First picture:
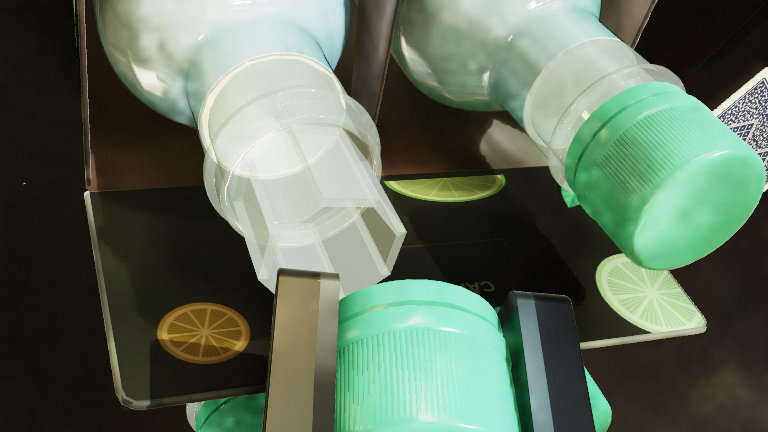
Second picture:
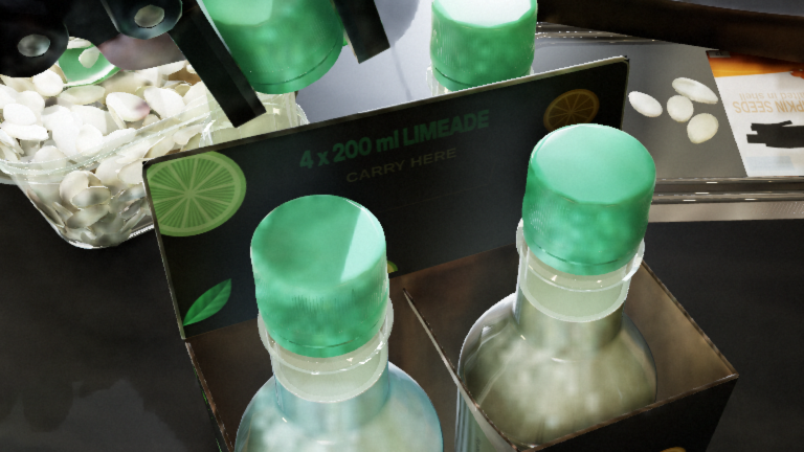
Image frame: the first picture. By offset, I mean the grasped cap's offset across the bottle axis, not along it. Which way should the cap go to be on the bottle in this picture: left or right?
left

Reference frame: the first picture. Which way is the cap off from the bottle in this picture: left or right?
right

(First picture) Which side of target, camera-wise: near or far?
Far.

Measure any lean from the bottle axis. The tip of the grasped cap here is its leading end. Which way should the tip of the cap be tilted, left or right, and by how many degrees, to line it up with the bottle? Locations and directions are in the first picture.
Left, 17 degrees

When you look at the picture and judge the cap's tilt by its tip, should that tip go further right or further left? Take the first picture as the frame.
The tip should go further left.

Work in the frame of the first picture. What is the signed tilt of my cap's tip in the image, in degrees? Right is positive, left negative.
17°
